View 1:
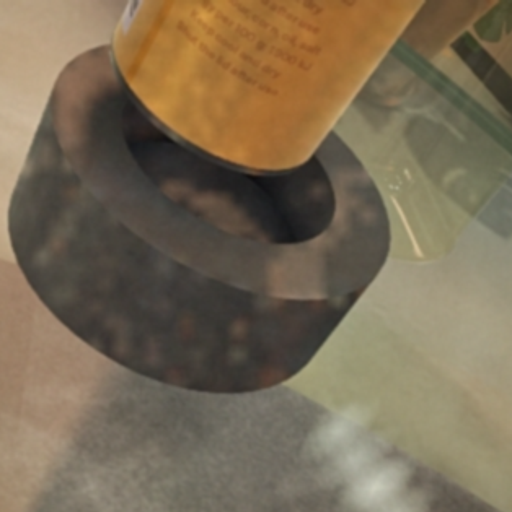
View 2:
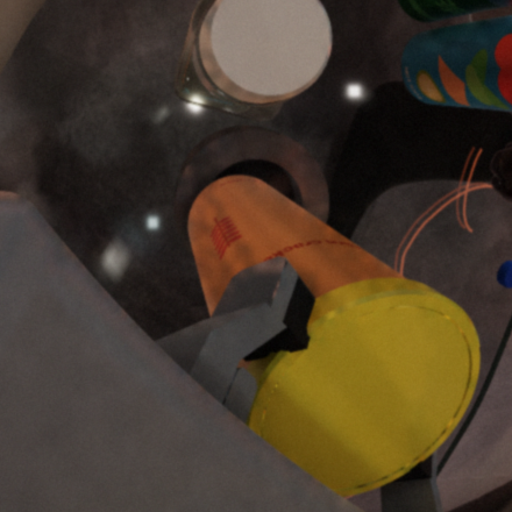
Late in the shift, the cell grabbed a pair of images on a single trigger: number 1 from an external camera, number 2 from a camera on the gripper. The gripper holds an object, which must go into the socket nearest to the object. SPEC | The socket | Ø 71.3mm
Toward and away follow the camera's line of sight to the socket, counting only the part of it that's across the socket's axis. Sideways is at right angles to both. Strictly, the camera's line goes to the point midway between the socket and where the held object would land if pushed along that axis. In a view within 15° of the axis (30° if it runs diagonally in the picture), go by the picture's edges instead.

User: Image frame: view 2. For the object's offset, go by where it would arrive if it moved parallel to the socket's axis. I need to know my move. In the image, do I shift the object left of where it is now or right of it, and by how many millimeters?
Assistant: Right of it, 15.0 mm

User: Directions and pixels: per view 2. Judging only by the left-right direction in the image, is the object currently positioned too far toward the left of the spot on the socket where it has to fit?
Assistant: Yes

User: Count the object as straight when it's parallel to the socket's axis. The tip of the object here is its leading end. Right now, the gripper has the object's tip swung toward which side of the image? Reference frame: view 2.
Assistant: Left
